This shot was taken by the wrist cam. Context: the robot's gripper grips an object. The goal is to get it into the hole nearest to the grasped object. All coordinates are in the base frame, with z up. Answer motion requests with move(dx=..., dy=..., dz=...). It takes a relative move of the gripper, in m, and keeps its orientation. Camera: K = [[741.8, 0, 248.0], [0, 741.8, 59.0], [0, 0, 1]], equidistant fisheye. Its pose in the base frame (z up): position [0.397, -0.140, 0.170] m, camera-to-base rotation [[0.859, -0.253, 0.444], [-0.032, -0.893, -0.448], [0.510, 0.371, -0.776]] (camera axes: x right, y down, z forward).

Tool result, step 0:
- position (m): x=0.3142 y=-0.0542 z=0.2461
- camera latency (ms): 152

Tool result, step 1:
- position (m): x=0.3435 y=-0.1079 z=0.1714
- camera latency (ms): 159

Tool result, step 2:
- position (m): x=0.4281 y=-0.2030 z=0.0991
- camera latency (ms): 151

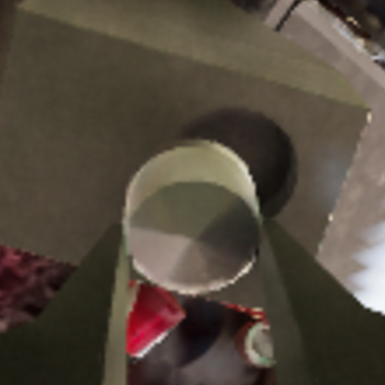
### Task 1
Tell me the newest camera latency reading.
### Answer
151 ms
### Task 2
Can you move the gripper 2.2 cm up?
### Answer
move(dx=0.0000, dy=0.0000, dz=0.0220)
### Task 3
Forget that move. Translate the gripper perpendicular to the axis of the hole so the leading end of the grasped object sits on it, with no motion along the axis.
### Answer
move(dx=0.0057, dy=-0.0044, dz=0.0039)
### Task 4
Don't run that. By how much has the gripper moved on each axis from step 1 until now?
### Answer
x=0.0846 y=-0.0951 z=-0.0723
